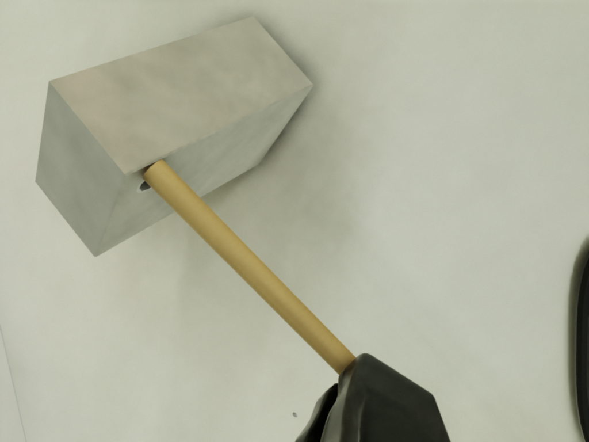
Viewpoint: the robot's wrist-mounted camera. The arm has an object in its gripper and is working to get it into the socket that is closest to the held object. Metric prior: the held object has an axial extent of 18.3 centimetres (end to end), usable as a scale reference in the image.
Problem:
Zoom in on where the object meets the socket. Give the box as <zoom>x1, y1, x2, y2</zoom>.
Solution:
<zoom>80, 120, 240, 280</zoom>
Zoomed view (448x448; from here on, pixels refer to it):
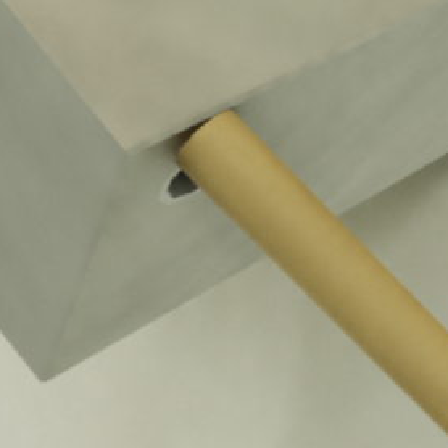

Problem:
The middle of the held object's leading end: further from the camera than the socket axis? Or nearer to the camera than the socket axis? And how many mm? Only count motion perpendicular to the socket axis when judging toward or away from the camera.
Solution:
8.0 mm nearer

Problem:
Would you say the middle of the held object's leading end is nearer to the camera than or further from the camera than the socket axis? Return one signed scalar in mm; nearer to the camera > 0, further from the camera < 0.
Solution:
8.0

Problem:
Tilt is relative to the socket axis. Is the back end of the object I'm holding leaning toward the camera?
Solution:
No.

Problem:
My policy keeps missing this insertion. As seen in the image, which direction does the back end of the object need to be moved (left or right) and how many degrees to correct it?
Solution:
Left, 5.3 degrees

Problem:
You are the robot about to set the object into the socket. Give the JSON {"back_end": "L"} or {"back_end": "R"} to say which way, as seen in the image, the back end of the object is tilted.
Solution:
{"back_end": "R"}
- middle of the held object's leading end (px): (204, 137)
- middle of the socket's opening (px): (202, 169)
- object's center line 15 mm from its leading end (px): (329, 263)
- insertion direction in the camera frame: [-0.64, -0.76, 0.10]
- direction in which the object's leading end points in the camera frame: [-0.70, -0.71, 0.01]

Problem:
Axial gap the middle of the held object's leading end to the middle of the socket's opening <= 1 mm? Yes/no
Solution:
yes
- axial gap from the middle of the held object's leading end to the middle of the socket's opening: 0.5 mm
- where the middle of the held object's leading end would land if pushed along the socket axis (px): (200, 132)
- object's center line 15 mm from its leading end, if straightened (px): (315, 271)
